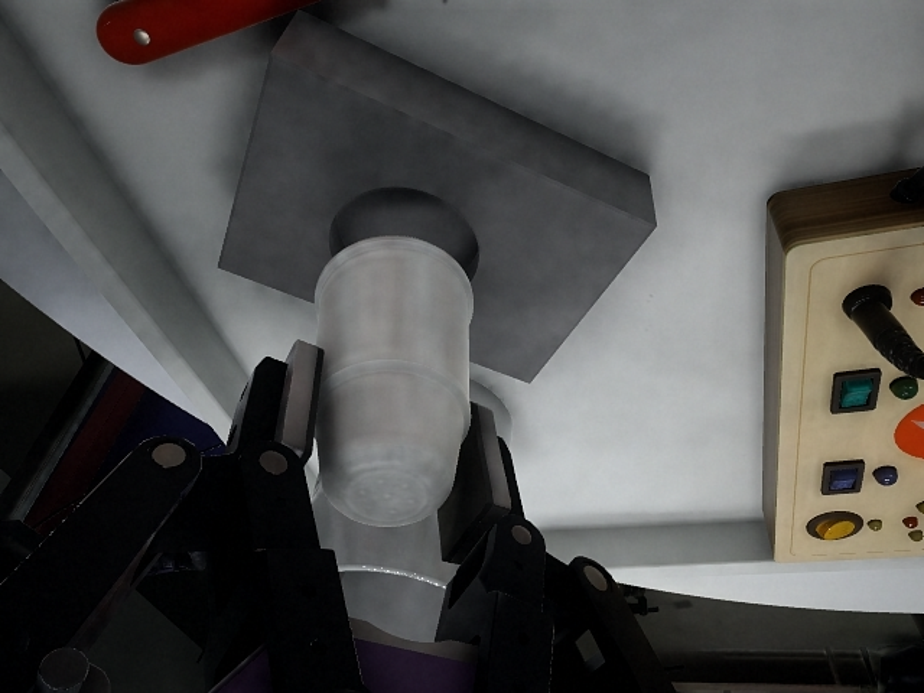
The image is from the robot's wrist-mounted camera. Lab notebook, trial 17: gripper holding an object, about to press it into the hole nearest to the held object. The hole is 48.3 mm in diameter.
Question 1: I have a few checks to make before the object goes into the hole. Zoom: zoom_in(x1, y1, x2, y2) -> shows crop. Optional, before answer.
zoom_in(160, 0, 710, 550)
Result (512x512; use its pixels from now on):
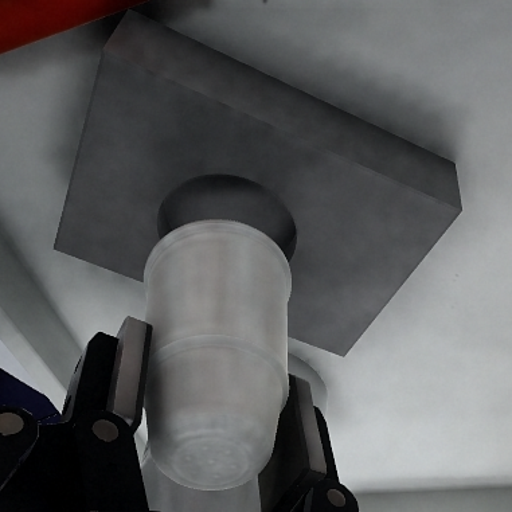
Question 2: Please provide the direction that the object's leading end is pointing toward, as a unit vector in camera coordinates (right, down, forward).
[-0.05, -0.64, 0.77]
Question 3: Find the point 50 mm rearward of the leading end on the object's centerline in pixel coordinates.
(213, 397)
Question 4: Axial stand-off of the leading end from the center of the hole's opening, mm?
27 mm
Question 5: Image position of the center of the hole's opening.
(226, 234)
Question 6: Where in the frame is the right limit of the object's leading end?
(288, 293)
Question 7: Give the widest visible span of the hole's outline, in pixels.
142 px
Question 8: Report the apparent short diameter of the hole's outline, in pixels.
109 px
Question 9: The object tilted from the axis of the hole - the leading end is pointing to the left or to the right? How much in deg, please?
Left, 6.5°
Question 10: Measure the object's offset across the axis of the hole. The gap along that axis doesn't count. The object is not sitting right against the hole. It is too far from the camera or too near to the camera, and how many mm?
Too near to the camera, by 3 mm.
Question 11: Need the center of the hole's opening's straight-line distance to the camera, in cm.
23.4 cm
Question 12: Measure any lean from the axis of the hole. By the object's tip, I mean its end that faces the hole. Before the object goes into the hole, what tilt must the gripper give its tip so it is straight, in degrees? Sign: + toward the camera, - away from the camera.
+7.6°
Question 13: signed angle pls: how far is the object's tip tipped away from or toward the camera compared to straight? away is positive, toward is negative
+7.6°
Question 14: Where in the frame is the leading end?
(218, 281)
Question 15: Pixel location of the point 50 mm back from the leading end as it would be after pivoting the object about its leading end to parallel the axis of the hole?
(187, 410)
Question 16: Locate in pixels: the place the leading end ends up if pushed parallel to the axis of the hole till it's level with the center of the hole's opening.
(230, 227)
